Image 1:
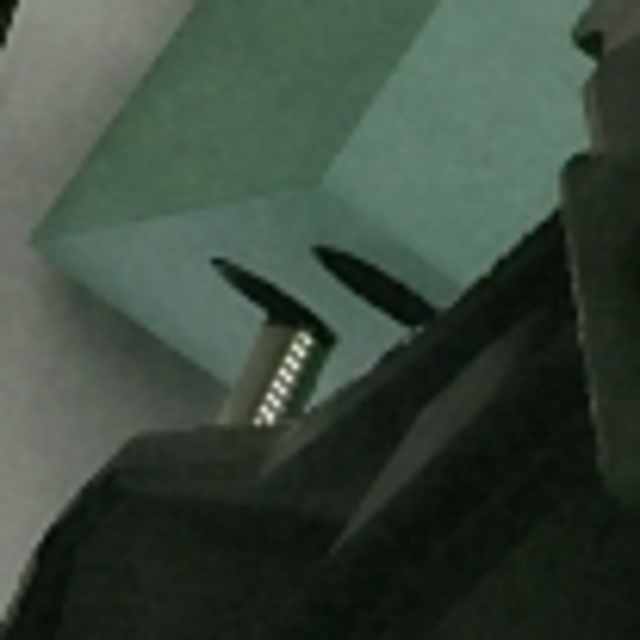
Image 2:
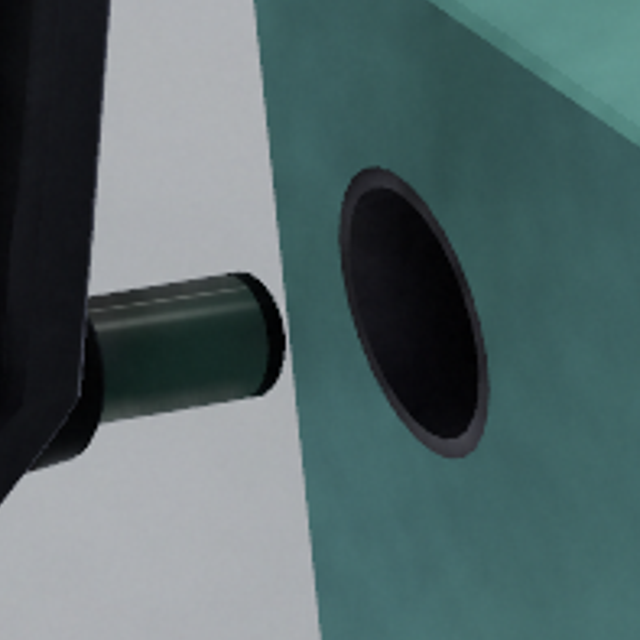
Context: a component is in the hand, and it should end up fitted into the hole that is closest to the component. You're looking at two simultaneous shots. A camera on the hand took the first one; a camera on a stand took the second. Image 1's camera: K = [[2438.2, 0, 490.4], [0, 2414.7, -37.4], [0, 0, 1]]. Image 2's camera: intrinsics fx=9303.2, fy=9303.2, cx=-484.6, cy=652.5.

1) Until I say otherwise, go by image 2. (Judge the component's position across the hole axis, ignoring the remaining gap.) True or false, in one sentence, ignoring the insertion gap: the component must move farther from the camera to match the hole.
False, it must not move farther from the camera.
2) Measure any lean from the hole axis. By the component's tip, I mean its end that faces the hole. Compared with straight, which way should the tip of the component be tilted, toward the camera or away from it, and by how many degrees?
Toward the camera, 10°
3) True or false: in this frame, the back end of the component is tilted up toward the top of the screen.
True
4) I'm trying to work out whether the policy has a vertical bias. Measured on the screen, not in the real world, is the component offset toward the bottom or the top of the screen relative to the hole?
Top
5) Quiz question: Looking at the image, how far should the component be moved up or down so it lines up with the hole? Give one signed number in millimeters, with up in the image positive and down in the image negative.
-1.3 mm
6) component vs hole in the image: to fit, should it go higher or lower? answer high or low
low
